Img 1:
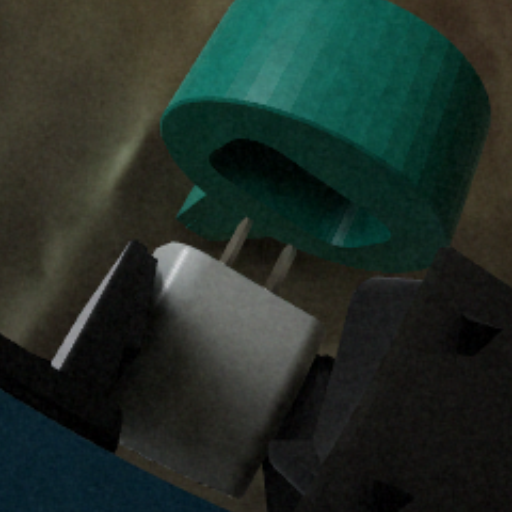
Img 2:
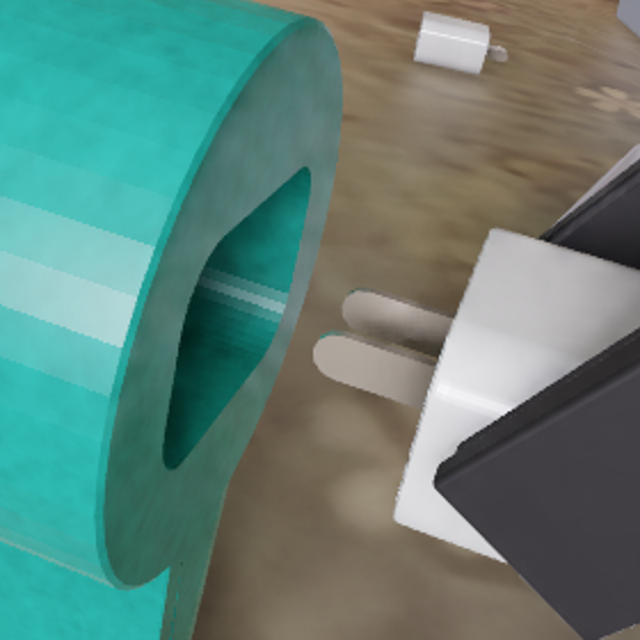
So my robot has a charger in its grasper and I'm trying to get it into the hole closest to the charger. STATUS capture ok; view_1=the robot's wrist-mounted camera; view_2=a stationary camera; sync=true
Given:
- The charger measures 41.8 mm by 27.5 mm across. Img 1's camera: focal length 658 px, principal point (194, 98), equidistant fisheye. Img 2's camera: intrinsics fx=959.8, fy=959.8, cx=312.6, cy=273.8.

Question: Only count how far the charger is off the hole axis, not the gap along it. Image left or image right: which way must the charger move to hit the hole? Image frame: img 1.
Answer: Image right
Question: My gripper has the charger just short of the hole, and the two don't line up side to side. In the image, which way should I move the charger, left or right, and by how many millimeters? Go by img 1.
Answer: Right, 2 mm
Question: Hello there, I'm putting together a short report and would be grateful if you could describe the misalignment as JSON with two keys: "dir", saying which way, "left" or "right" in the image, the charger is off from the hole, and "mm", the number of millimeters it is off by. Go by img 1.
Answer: {"dir": "left", "mm": 2}
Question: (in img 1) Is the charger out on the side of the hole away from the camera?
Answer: No
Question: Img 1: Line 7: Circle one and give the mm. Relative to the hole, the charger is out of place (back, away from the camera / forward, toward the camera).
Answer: Forward, toward the camera, 5 mm
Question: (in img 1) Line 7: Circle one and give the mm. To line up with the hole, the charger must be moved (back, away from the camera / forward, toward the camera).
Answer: Back, away from the camera, 5 mm
